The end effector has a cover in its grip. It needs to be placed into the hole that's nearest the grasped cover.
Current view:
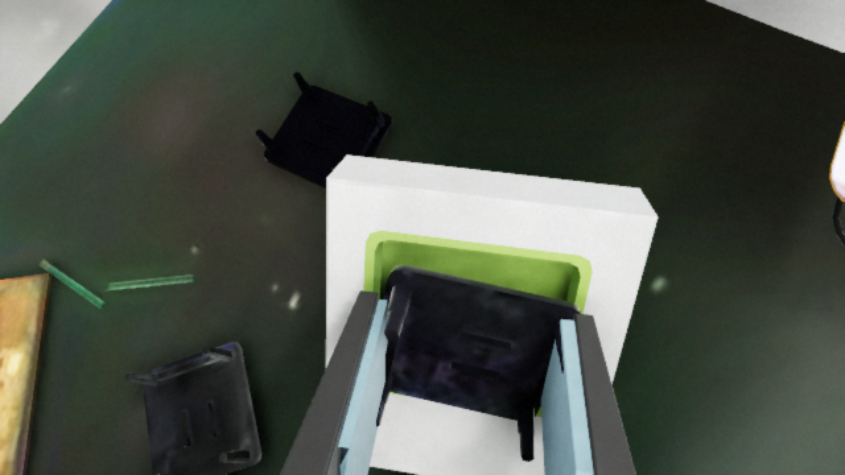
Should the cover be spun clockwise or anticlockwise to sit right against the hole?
anticlockwise
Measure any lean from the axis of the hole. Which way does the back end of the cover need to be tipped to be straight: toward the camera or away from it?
The back end needs to be tipped toward the camera.
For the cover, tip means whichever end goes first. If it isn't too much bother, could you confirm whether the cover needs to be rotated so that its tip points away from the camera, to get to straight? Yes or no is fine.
Yes
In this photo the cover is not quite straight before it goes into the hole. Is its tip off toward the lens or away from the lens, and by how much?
Toward the lens, 8°
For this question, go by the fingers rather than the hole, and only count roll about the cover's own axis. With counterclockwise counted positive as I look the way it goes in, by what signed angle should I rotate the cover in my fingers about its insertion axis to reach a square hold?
9°
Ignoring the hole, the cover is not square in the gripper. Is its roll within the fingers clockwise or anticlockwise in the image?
Clockwise
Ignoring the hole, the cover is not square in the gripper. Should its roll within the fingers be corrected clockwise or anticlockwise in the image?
Anticlockwise
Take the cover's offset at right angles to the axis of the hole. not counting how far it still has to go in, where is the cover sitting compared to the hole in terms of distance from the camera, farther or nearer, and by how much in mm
farther, 0.8 mm
